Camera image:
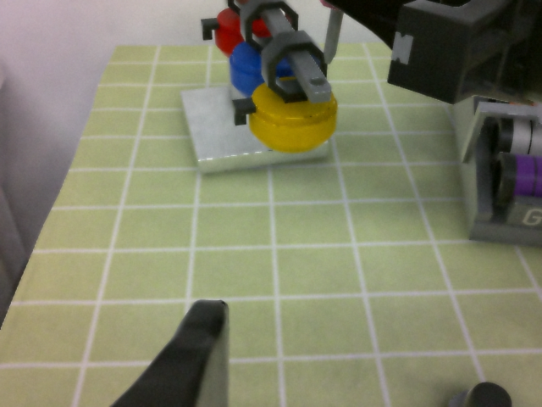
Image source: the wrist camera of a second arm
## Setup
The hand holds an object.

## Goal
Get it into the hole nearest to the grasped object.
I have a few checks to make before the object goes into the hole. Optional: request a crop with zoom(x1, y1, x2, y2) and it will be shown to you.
zoom(280, 0, 390, 110)
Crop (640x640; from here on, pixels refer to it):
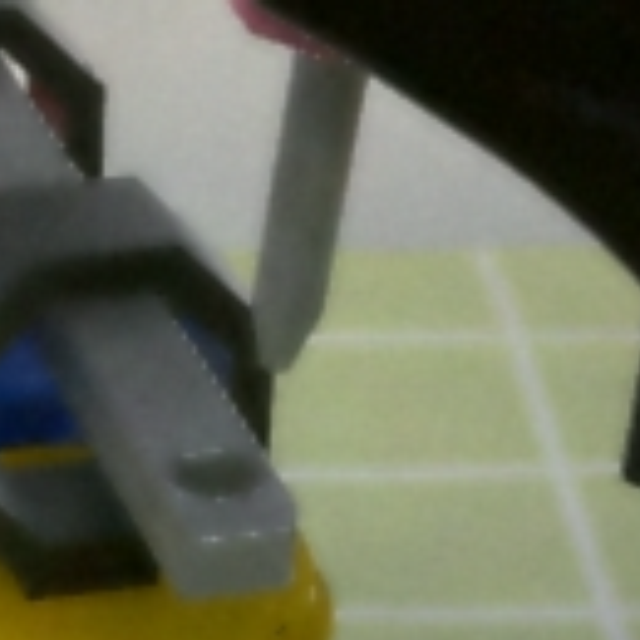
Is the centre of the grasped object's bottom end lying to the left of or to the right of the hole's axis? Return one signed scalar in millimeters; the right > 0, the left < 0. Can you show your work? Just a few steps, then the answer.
Leading end at [275, 369], hole at [216, 471]
Gap along the axis ≈ 9.1 mm
Pushed straight in, it lands at [267, 481]
Its miss has a component of 51.8 px to the right
Scale that way ≈ 13.41 px/mm
Offset = 51.8 / 13.41 = 3.9 mm
Answer: +3.9
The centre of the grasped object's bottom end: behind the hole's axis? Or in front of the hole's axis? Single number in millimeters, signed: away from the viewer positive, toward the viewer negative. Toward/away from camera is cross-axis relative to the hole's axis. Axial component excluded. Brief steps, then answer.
Leading end at [275, 369], hole at [216, 471]
Gap along the axis ≈ 9.1 mm
Pushed straight in, it lands at [267, 481]
Its miss has a component of 7.4 px toward the viewer
Scale that way ≈ 6.46 px/mm
Offset = 7.4 / 6.46 = 1.1 mm
Answer: -1.1
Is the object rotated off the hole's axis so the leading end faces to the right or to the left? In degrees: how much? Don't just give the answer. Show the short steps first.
Leading end at [275, 369]
20 mm back along its center line: [323, 104]
If it were straight, that would be at [293, 104]
The difference has a component of 30.3 px to the right
At about 14.48 px/mm, that's 30.3 / 14.48 = 2.1 mm
Its top leans asin(2.1 / 20) = 6° that way, so its leading end points to the left
Answer: 6 deg left
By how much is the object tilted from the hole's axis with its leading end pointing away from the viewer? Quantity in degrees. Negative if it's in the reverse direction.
-1
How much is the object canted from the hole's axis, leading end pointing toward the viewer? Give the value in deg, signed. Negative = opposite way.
+1
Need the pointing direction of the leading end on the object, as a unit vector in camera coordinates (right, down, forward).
[-0.11, 0.77, 0.63]
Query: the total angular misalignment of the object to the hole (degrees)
6
